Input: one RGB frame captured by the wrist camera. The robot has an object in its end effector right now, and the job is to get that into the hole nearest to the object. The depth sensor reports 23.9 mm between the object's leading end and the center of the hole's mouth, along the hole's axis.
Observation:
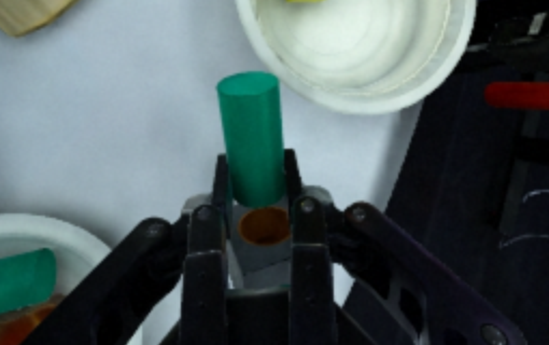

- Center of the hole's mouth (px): (266, 224)
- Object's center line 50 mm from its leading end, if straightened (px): (250, 96)
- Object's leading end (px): (259, 188)
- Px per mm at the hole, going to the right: 1.8
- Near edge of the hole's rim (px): (268, 244)

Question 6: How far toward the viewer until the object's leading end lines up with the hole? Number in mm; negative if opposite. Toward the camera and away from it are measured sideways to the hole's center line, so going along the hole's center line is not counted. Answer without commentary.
-2.5
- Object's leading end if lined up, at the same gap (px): (263, 185)
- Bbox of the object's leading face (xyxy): [231, 171, 286, 208]
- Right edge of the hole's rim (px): (293, 221)

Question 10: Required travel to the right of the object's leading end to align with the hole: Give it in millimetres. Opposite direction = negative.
2.4

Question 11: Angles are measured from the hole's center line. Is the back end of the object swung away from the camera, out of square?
No

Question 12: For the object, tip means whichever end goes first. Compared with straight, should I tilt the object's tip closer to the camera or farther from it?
Closer to the camera.
